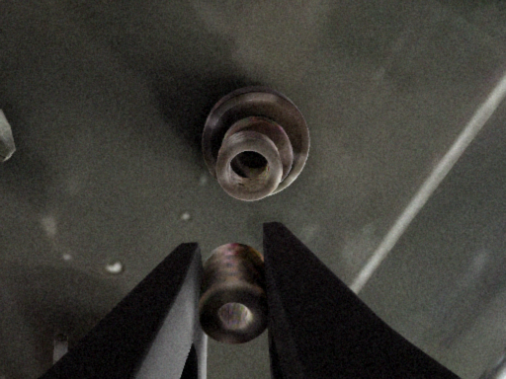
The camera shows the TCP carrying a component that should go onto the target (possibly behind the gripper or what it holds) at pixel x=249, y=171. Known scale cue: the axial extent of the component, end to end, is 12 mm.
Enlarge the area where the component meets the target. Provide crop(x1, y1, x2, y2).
crop(60, 99, 340, 379)
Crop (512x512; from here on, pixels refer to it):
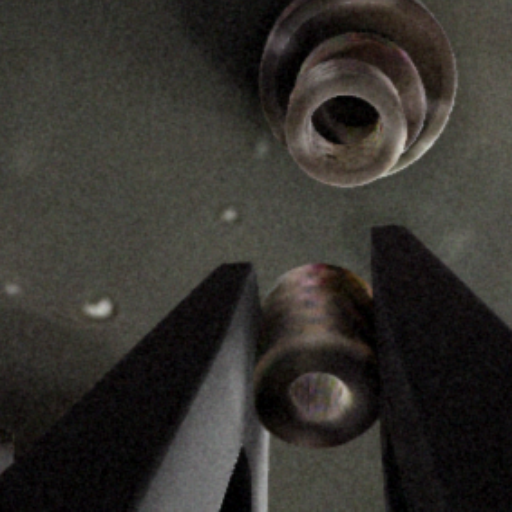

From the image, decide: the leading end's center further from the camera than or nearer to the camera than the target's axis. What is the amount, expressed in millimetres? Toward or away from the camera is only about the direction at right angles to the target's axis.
7.4 mm further

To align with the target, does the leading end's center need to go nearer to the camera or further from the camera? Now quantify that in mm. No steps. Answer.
7.4 mm nearer

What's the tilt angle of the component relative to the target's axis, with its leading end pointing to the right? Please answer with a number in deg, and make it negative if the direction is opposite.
0
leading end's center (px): [320, 311]
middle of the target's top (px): [346, 132]
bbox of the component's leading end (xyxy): [260, 259, 379, 359]
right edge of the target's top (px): [408, 131]
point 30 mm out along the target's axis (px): [355, 241]
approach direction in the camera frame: [-0.04, -0.37, 0.93]
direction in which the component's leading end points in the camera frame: [-0.03, -0.39, 0.92]

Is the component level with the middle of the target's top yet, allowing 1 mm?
no
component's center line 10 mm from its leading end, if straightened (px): [319, 378]
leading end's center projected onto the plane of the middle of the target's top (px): [321, 185]
